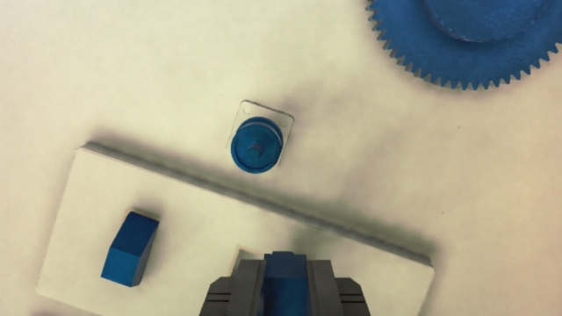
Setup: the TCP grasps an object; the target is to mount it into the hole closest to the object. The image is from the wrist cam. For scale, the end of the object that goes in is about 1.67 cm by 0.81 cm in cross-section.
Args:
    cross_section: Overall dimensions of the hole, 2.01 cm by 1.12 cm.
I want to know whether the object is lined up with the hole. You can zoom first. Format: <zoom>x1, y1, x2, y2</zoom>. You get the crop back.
<zoom>210, 76, 450, 316</zoom>
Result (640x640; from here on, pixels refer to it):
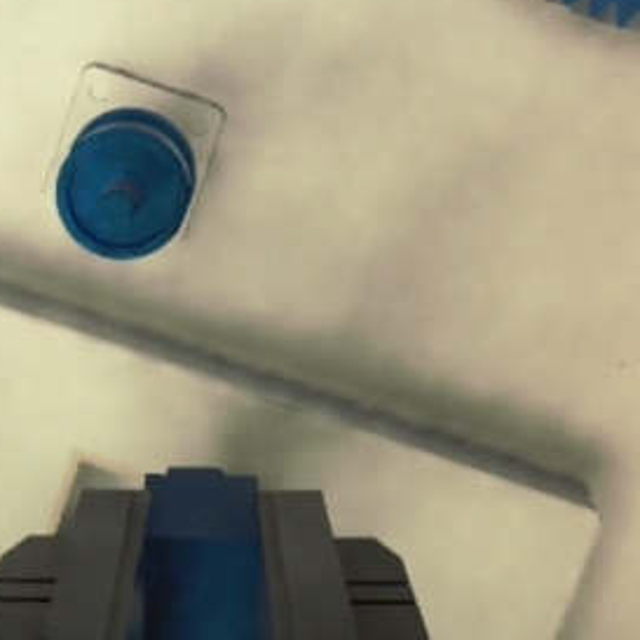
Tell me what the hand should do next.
Turn the object 19 degrees clockwise, as seen from its rear end. Move the object 11 mm left and 6 mm away from the camera. Then push it straight in.
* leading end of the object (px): [202, 537]
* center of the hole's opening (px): [99, 553]
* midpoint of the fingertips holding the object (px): [200, 609]
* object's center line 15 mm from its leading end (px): [202, 594]
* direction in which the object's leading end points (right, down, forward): [0.01, -0.19, 0.98]
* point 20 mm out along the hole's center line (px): [85, 629]
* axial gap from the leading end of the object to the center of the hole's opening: 7 mm
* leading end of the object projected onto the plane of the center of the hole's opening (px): [202, 515]
